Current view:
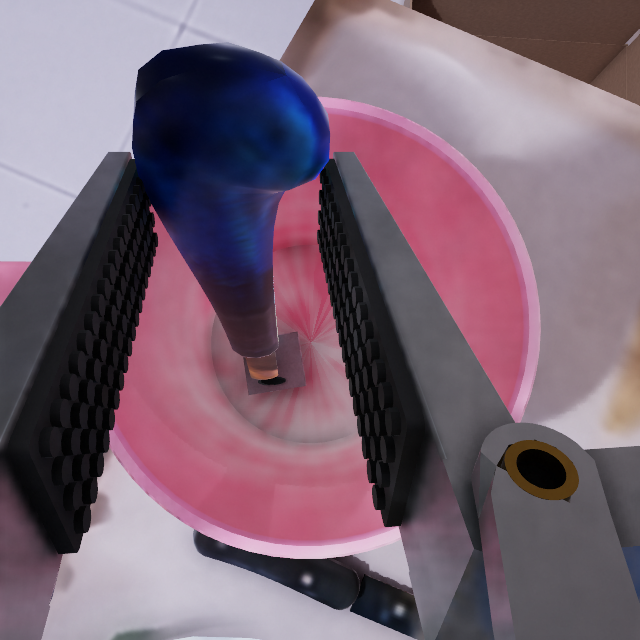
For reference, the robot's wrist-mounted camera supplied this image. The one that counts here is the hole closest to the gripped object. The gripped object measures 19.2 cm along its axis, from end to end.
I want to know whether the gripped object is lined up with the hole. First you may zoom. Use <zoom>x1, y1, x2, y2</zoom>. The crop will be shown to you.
<zoom>210, 340, 310, 440</zoom>
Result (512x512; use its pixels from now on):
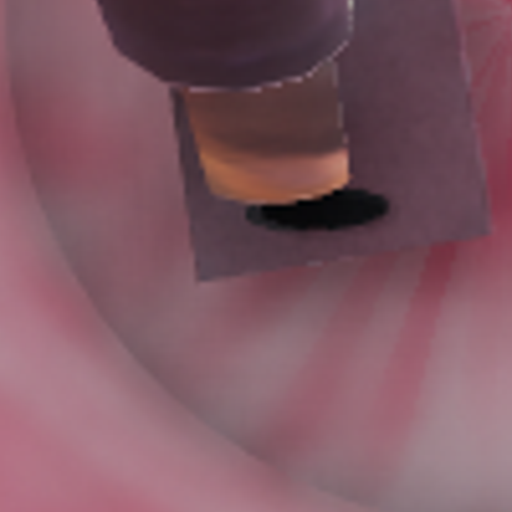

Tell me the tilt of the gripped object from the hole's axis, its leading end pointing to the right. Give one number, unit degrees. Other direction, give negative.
-1

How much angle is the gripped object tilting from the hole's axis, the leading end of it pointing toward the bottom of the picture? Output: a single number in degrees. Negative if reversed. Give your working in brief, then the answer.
Leading end at (282, 194)
50 mm back along its center line: (245, 28)
If it were straight, that would be at (225, 199)
The difference has a component of 170.9 px toward the top of the picture
At about 12.97 px/mm, that's 170.9 / 12.97 = 13.2 mm
Its rear end leans asin(13.2 / 50) = 15° that way, so its leading end points toward the bottom of the picture
So: 15
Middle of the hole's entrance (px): (317, 210)
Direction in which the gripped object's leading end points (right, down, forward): [-0.04, 0.36, 0.93]
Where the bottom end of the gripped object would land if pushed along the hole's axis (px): (291, 193)
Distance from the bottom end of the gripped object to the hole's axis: 3.0 mm
